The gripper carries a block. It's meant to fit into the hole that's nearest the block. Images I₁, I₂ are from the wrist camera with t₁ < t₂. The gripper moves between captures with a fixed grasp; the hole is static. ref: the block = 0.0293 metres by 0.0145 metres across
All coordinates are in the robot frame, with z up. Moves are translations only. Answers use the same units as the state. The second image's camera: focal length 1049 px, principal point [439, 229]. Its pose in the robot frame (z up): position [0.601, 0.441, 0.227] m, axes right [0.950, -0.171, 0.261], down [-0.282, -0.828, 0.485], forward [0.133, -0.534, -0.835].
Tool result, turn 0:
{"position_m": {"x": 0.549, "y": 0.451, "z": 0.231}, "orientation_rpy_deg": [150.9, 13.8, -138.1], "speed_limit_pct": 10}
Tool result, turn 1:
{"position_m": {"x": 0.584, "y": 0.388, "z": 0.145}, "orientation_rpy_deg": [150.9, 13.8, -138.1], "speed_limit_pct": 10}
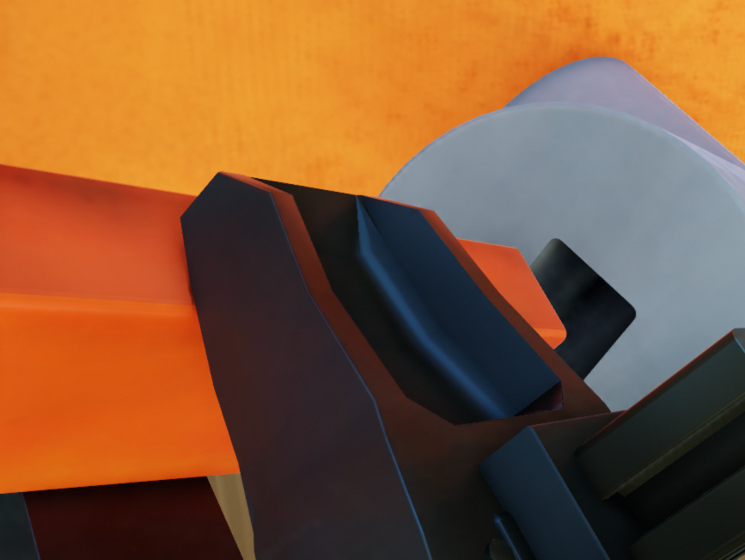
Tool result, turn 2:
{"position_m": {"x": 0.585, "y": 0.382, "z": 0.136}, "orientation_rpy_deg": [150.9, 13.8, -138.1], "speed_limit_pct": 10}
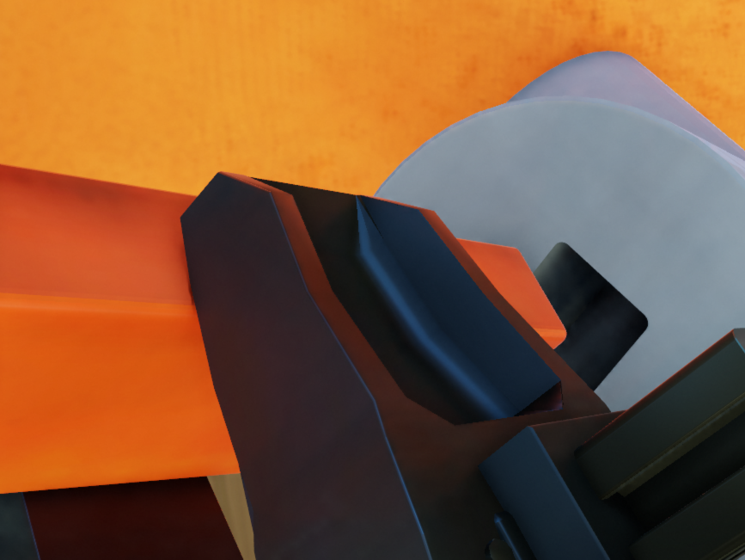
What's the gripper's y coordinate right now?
0.382
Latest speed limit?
10%
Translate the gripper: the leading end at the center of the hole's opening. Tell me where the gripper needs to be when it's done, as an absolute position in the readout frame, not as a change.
{"x": 0.596, "y": 0.367, "z": 0.125}
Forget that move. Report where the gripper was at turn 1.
{"x": 0.584, "y": 0.388, "z": 0.145}
